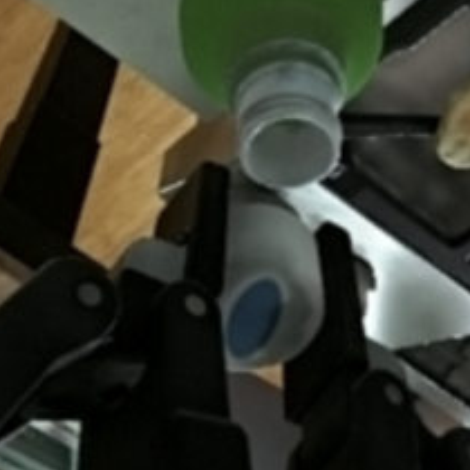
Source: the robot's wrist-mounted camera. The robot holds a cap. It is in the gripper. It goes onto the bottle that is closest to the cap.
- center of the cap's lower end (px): [251, 259]
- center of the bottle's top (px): [290, 153]
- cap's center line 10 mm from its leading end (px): [252, 293]
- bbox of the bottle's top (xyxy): [238, 112, 340, 190]
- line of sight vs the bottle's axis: 43 deg
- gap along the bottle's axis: 26.4 mm
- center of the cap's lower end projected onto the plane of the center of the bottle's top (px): [252, 173]
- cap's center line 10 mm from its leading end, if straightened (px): [250, 298]
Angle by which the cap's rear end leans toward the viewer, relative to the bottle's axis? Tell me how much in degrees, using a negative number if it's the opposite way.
+8
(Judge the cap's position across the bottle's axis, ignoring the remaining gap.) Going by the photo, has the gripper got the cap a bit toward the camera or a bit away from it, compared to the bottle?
A bit away from the camera, 6.3 mm.
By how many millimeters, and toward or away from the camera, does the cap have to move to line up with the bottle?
6.3 mm toward the camera.
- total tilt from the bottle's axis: 8 deg
